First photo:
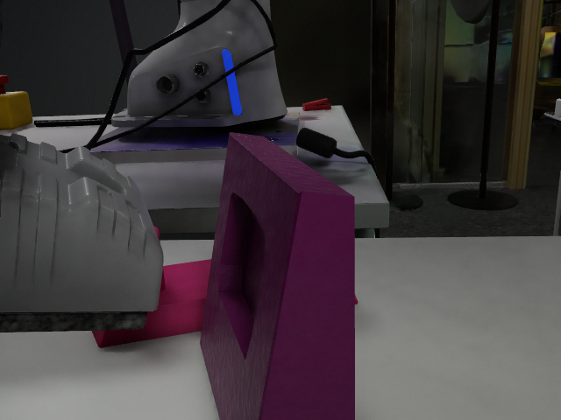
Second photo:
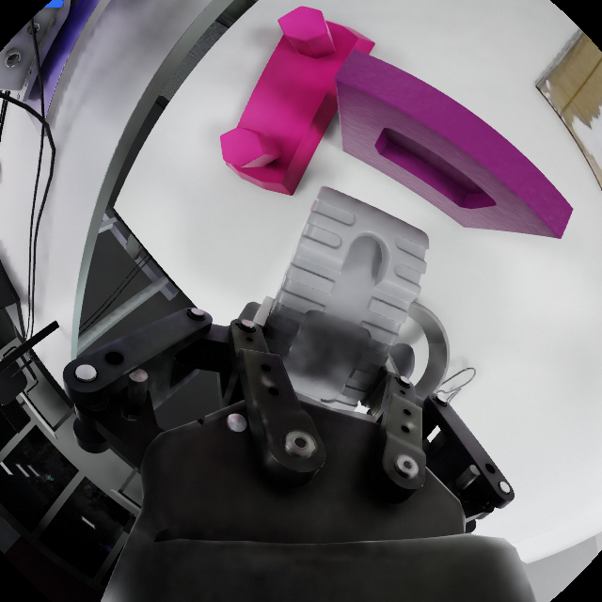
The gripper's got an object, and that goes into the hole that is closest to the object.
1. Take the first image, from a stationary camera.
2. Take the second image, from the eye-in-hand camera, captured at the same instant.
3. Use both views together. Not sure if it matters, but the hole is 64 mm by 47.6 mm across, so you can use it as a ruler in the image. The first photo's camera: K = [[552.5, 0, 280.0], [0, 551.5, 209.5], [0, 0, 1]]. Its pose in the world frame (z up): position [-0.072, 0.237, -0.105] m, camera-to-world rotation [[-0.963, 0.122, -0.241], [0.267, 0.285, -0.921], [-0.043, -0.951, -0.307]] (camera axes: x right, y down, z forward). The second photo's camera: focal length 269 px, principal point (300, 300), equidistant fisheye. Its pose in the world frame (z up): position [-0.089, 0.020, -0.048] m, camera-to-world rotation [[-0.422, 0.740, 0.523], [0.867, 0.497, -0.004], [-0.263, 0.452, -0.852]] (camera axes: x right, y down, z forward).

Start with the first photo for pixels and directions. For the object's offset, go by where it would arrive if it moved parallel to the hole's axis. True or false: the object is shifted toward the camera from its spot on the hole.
False

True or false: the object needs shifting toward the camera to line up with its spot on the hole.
True

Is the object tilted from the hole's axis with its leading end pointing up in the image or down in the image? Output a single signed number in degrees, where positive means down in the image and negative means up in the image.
-1

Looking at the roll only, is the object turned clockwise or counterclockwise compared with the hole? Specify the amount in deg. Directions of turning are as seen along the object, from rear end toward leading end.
clockwise, 7°

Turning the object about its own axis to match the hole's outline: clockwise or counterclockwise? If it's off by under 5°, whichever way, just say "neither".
counterclockwise

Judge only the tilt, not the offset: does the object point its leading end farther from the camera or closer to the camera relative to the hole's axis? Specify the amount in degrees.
farther, 7°

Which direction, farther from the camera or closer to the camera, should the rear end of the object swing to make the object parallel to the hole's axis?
farther
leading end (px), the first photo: (150, 245)
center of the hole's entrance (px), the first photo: (238, 264)
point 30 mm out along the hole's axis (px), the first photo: (158, 260)
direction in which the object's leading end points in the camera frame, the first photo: [0.91, 0.07, 0.41]
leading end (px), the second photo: (374, 208)
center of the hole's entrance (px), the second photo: (432, 172)
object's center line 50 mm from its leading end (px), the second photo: (335, 298)
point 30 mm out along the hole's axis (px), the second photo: (404, 221)
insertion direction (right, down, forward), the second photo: [0.47, -0.82, -0.33]
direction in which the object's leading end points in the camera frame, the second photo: [0.37, -0.88, -0.31]
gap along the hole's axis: 3.23 cm
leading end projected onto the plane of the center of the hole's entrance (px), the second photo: (405, 154)
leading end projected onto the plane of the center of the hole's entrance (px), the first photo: (230, 250)

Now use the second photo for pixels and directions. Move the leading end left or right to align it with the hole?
right

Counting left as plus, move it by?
-15.9 mm
